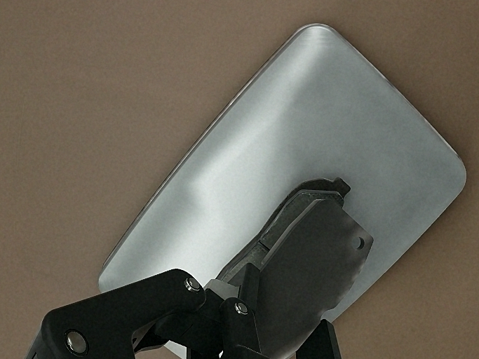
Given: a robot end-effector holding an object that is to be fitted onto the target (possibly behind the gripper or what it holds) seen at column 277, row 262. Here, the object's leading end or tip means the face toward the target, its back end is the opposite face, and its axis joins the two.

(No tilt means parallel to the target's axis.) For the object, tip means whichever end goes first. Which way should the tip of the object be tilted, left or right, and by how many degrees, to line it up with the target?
Right, 11 degrees
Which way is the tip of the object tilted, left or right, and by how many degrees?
Left, 11 degrees
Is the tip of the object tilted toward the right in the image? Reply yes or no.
no
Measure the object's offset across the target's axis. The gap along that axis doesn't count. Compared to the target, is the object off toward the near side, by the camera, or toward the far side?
Toward the near side, 4.7 mm.
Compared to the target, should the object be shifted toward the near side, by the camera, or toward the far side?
Toward the far side, 4.7 mm.
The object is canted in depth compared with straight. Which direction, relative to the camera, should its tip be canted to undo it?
Toward the camera
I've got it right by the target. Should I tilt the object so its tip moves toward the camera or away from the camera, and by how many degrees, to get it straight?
Tip toward the camera, 14°
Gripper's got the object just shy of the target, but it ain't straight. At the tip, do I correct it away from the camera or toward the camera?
Toward
